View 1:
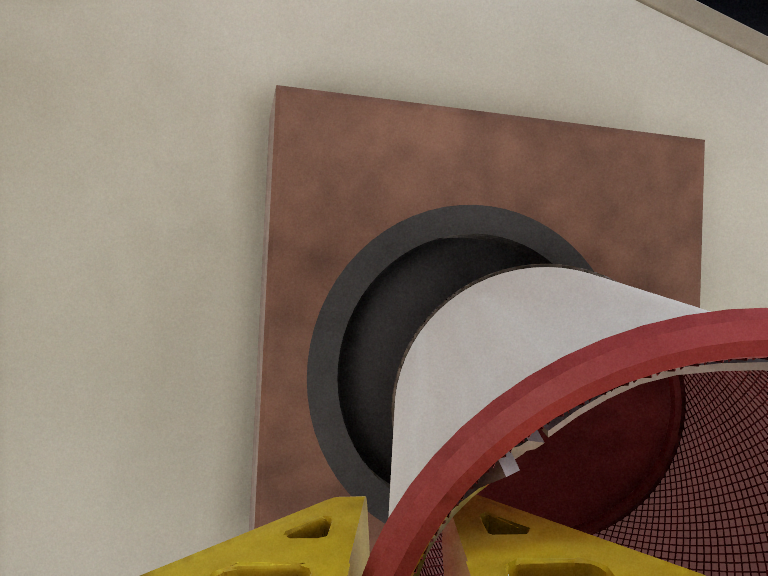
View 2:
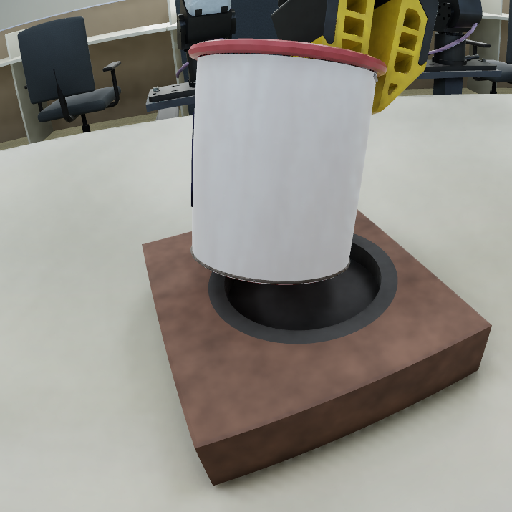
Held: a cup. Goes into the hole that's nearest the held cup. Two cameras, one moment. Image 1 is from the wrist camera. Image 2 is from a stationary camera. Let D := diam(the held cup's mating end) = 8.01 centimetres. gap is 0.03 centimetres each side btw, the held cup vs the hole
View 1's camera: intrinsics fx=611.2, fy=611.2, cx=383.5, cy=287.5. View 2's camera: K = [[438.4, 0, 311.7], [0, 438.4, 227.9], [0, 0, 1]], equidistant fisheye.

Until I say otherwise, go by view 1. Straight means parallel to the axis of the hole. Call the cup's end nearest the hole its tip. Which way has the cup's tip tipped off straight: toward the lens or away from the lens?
Away from the lens, by 10°.

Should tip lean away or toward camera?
toward

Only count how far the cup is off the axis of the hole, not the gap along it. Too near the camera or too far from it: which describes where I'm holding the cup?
Too far from it.

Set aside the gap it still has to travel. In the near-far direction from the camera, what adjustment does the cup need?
Move it nearer the camera.

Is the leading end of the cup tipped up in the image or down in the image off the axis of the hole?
up

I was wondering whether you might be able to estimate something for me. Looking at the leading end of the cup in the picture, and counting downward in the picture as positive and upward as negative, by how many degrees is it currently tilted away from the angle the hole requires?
-14°
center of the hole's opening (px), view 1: (476, 373)
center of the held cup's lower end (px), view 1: (537, 408)
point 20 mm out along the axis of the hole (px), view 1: (506, 382)
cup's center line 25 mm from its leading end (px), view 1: (563, 445)
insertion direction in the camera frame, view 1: [-0.24, 0.02, 0.97]
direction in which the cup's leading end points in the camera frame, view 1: [0.01, -0.16, 0.99]
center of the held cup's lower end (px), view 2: (270, 255)
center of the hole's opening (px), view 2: (302, 275)
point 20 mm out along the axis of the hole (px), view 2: (300, 242)
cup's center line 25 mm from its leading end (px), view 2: (274, 206)
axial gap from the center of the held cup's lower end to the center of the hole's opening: 1.2 cm
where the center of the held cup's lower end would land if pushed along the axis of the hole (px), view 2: (272, 274)
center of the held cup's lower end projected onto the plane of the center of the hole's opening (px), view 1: (517, 401)
